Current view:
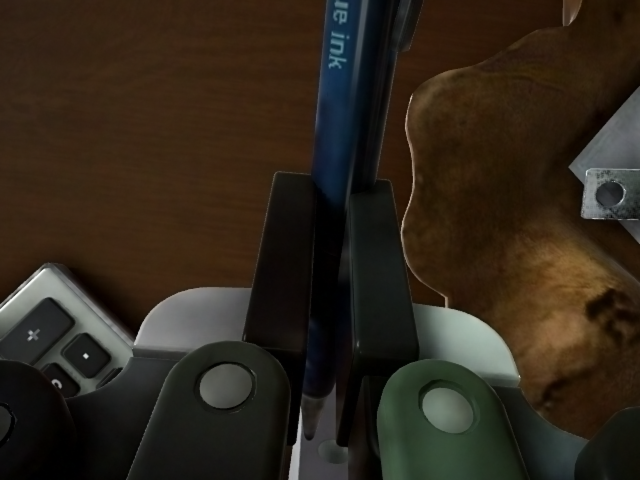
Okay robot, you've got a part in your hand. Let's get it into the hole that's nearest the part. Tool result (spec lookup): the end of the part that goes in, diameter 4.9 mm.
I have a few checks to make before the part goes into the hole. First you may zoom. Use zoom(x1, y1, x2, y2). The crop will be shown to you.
zoom(170, 250, 400, 480)
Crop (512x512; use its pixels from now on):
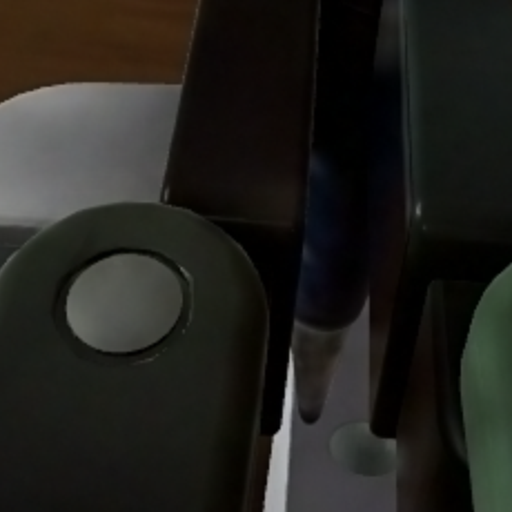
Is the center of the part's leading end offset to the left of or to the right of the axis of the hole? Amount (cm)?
left, 0.6 cm
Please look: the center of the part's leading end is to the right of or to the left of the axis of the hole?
left
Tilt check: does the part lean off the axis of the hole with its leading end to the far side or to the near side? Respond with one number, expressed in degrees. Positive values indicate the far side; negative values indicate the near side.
+12
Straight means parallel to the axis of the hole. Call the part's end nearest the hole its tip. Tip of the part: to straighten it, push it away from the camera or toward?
Toward
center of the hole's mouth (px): [367, 448]
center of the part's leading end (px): [309, 419]
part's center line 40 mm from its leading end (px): [348, 112]
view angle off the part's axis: 38°
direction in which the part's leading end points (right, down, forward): [-0.10, 0.86, 0.50]
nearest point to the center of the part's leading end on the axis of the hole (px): [369, 428]
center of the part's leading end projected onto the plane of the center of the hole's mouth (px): [306, 439]
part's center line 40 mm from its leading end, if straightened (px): [351, 63]
